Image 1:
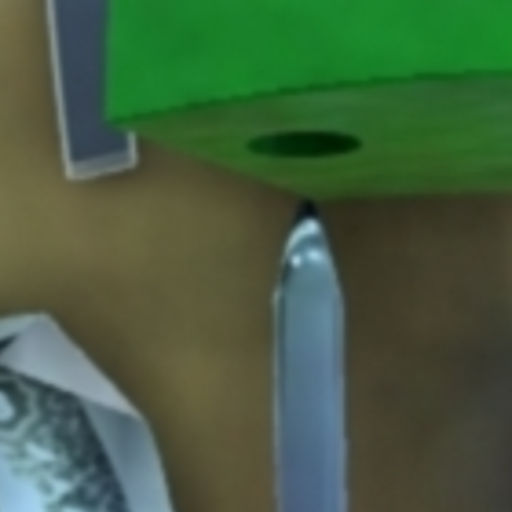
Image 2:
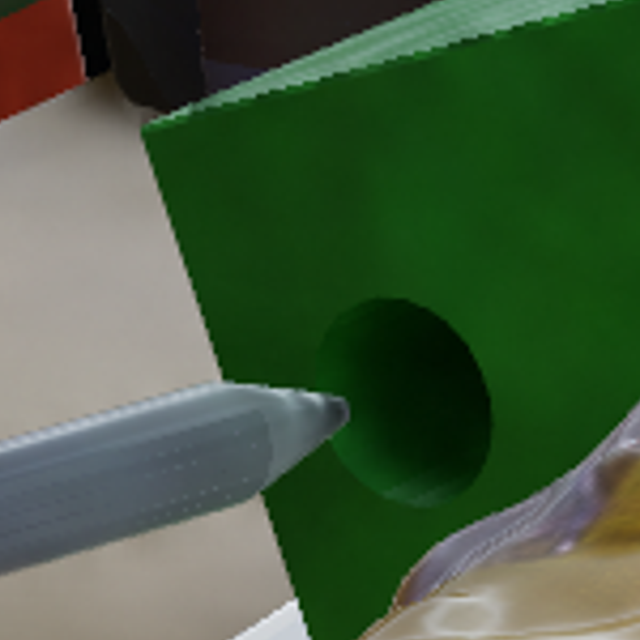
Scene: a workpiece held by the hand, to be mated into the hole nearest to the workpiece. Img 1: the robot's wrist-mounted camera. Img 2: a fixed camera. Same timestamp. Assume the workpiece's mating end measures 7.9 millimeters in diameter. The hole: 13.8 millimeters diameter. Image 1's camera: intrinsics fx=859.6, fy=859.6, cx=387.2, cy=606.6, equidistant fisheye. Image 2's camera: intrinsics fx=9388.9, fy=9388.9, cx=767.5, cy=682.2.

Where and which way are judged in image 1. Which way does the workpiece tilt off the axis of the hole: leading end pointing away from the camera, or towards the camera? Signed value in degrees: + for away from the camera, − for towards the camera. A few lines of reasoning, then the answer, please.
If it were straight, the workpiece would be seen about 80° from end-on
It's seen about 74° from end-on
Its rear end leans 80 - 74 = 6° towards the camera, so its leading end points away from the camera
Answer: 6
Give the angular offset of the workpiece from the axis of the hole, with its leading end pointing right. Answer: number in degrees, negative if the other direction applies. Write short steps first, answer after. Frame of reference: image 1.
Leading end at [307, 201]
30 mm back along its center line: [312, 455]
If it were straight, that would be at [310, 453]
The difference has a component of 2.0 px right
At about 8.58 px/mm, that's 2.0 / 8.58 = 0.2 mm
Its rear end leans asin(0.2 / 30) = 0° that way
Answer: 0
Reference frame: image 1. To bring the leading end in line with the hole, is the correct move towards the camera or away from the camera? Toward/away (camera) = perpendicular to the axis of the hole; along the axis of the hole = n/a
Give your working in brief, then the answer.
Image 1: leading end at [307, 201], hole at [304, 145]
Image 2: leading end at [336, 411], hole at [402, 401]
Let g be the gap along the axis, d the offset away from image 1's camera, and s the offset to the right in image 1
s ≈ 0.3 mm
In image 1 it looks 6.7 mm out along the axis: 0.97 g + 0.23 d = 6.7
In image 2 it looks -1.2 mm across the axis (down is positive): 0.86 d + 0.52 s = -1.2
Solving: g = 7.3 mm, d = -1.6 mm
Answer: away
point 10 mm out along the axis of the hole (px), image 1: [304, 225]
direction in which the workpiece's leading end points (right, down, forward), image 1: [-0.02, -0.98, -0.19]
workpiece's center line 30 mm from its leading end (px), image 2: [38, 500]
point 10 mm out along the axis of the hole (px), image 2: [306, 447]
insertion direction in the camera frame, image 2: [0.56, -0.30, 0.77]
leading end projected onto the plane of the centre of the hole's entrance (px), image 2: [406, 378]
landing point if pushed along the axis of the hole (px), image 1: [306, 142]
